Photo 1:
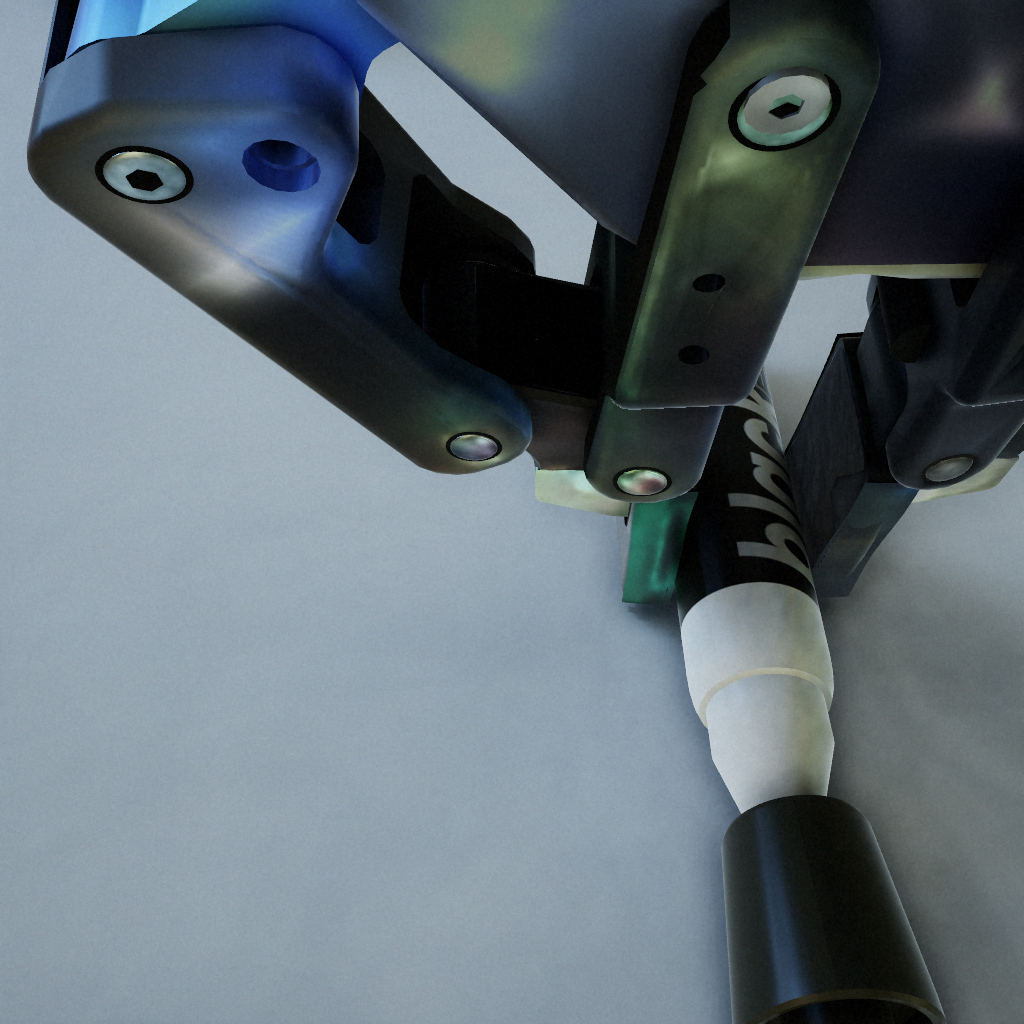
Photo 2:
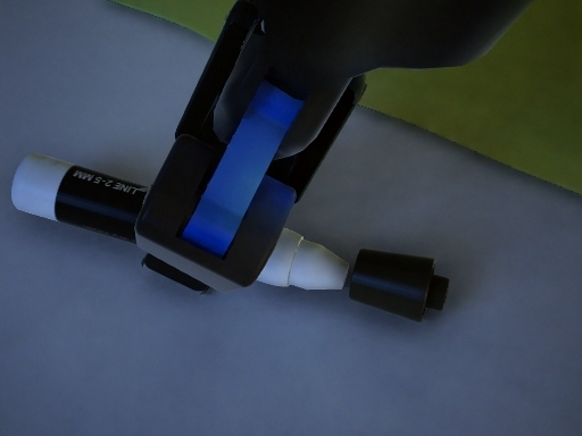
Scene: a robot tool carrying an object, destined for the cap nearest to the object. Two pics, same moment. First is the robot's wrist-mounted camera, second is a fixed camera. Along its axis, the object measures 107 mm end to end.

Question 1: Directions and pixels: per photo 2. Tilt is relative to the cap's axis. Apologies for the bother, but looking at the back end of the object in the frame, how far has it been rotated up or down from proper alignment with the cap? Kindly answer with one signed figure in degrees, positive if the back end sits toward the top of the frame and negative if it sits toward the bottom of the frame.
+3°

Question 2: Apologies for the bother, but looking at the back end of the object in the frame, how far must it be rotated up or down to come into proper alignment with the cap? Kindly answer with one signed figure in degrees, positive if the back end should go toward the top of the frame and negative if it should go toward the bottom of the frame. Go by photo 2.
-3°

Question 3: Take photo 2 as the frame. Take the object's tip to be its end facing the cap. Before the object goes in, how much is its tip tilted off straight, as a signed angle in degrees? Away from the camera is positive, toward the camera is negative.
+3°

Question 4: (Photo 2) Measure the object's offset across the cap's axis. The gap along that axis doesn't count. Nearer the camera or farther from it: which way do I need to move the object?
Nearer the camera.

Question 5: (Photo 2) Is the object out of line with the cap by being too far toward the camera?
No

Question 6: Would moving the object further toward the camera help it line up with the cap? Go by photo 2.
Yes

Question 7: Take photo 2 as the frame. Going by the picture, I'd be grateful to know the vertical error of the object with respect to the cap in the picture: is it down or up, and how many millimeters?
Down, 1.5 mm

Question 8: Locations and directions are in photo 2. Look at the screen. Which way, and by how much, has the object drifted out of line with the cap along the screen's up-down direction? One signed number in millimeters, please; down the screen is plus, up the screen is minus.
+1.5 mm

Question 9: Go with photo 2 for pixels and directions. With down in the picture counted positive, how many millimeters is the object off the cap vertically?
1.5 mm
